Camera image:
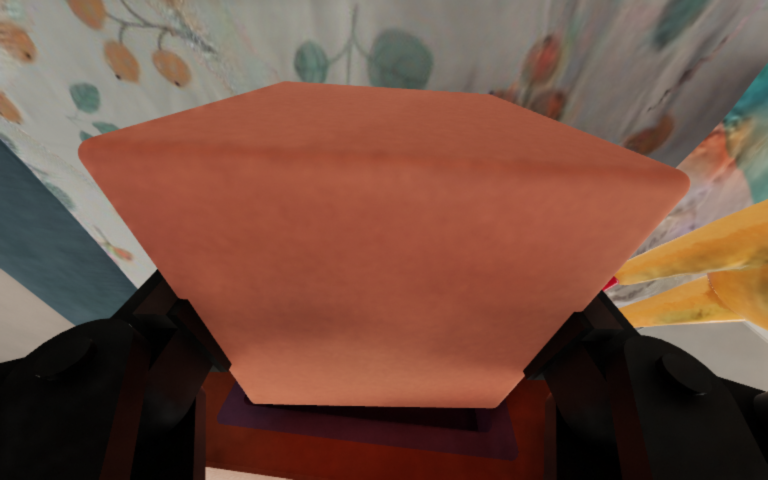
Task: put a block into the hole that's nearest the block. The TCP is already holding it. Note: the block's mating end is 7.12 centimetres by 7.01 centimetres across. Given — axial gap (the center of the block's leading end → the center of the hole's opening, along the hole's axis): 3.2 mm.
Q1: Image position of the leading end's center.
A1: (378, 307)
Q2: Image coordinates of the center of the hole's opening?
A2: (376, 311)
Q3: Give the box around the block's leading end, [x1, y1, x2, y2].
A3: [250, 248, 497, 410]
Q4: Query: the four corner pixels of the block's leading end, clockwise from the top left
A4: (309, 248), (447, 253), (497, 410), (250, 405)
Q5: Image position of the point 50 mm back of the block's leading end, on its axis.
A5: (385, 194)
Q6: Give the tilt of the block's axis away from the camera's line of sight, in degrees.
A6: 36.9 degrees
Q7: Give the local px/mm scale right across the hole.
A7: 2.5
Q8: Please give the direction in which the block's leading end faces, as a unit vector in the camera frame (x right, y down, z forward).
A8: [-0.05, 0.79, 0.61]
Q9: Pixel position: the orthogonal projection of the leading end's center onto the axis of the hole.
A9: (376, 306)
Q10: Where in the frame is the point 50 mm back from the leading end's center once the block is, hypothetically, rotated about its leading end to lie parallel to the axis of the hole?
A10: (369, 194)
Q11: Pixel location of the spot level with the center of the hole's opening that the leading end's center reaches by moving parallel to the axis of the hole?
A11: (378, 312)
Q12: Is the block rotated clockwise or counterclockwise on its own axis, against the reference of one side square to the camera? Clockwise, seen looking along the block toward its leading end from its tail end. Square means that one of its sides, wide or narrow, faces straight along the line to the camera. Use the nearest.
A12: counterclockwise
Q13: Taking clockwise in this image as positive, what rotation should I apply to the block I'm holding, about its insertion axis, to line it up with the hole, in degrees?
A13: +6.1°
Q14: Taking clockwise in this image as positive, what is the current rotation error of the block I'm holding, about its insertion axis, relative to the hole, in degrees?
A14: -6.1°
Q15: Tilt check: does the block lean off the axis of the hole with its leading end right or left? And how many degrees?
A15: left, 5.0 degrees
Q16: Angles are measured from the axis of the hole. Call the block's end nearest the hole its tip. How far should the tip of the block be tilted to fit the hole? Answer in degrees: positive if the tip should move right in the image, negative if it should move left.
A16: +5.0°
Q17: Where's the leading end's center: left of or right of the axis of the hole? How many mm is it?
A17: right, 0.8 mm
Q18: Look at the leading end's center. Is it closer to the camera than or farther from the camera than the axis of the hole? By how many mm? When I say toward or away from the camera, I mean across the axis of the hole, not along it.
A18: closer, 0.3 mm
